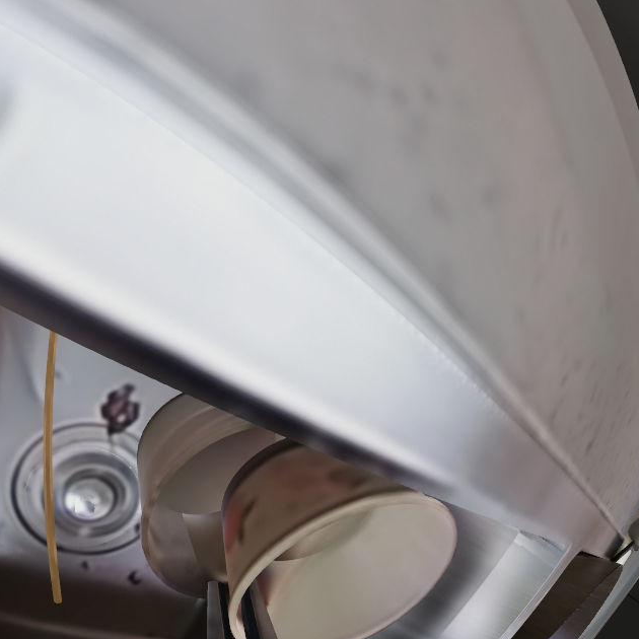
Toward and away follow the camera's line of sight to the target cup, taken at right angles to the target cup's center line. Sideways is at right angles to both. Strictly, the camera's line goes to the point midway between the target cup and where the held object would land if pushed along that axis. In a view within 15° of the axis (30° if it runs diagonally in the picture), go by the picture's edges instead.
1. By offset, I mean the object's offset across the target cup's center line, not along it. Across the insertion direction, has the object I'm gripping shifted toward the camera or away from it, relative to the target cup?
It has shifted toward the camera.
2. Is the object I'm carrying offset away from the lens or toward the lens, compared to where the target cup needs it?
It's offset toward the lens.
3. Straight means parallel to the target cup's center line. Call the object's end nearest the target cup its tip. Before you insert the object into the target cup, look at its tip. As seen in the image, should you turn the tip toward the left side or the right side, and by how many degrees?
The left side, 10 degrees
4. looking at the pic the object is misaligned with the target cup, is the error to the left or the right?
to the right
